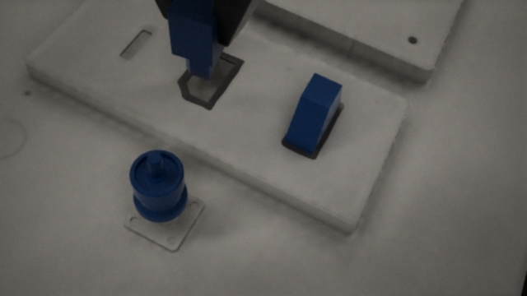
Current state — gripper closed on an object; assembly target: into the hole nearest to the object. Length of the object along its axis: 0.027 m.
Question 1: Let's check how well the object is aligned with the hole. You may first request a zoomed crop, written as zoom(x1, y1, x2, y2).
zoom(100, 0, 270, 170)
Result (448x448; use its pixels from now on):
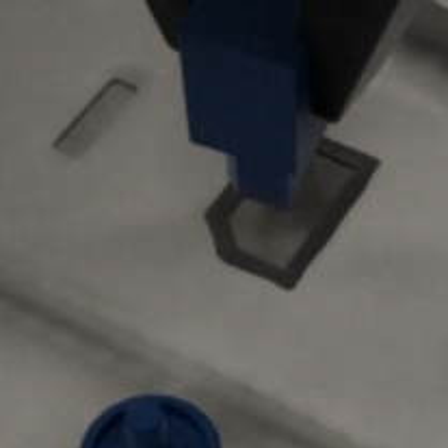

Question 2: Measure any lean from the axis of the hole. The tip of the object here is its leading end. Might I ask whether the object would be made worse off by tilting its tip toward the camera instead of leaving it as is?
No

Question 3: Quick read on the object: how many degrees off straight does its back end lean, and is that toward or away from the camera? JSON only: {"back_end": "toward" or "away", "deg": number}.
{"back_end": "toward", "deg": 3}

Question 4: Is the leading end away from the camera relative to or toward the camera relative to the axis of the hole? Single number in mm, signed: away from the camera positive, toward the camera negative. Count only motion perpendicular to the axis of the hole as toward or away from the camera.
-2.6

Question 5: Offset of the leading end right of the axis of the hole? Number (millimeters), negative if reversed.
-0.6
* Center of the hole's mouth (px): (286, 200)
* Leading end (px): (281, 145)
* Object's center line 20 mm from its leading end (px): (278, 22)
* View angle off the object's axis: 38 degrees
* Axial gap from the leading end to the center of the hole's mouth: 13.3 mm
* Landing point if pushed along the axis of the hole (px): (281, 217)
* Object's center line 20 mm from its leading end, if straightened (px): (280, 14)
